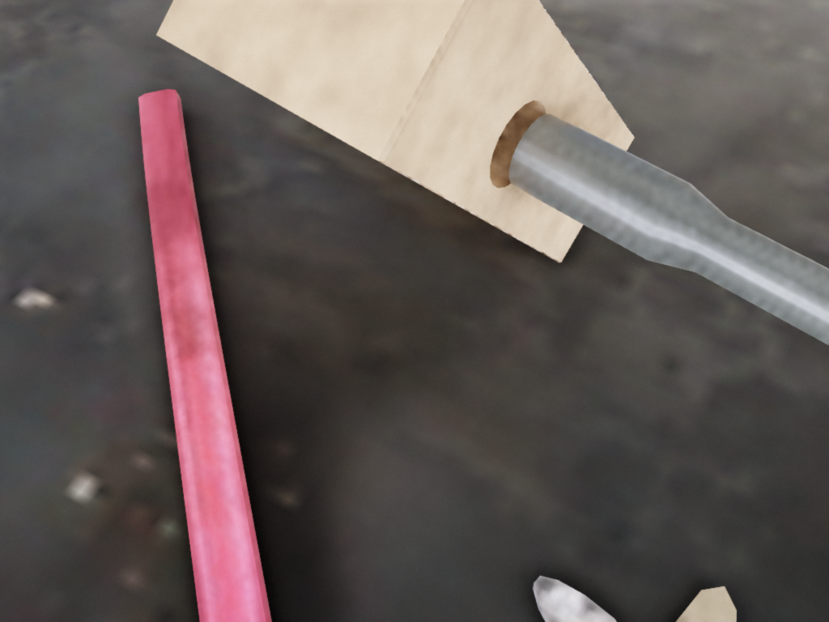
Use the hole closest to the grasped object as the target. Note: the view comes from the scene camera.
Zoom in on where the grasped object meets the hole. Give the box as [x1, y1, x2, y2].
[459, 10, 829, 380]
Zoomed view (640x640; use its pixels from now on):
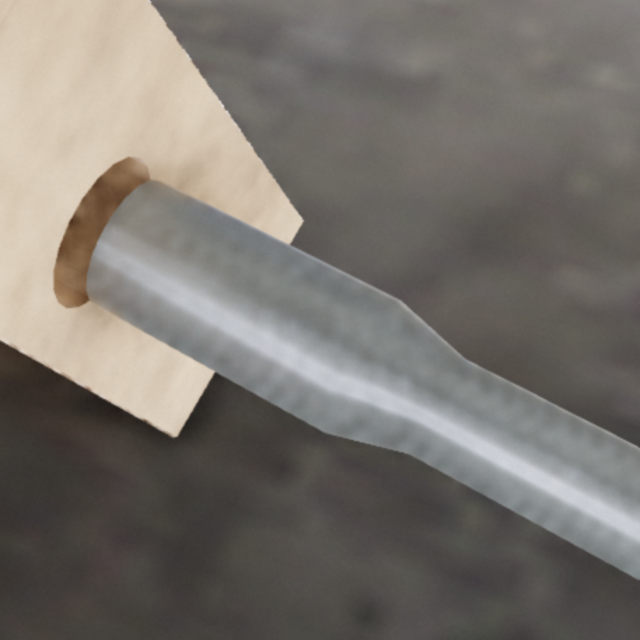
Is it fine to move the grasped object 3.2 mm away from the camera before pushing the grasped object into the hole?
Not yet. That move goes the wrong way. Shift the grasped object 3.2 mm towards the camera. Then push it straight in.
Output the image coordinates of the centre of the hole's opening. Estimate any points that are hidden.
x=102, y=234
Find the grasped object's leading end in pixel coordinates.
x=127, y=243
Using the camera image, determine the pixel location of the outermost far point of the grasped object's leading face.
x=151, y=255
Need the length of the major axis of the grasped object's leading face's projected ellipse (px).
139
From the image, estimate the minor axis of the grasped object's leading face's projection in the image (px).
54
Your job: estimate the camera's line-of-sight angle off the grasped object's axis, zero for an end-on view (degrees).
67
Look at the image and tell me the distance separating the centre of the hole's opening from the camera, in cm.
15.8 cm
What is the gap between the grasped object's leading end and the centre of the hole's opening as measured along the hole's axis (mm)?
1.6
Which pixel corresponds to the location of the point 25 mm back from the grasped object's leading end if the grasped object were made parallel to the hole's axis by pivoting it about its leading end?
x=337, y=350
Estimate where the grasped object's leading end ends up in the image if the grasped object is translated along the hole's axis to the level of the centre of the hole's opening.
x=115, y=237
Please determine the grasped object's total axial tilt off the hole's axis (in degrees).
1
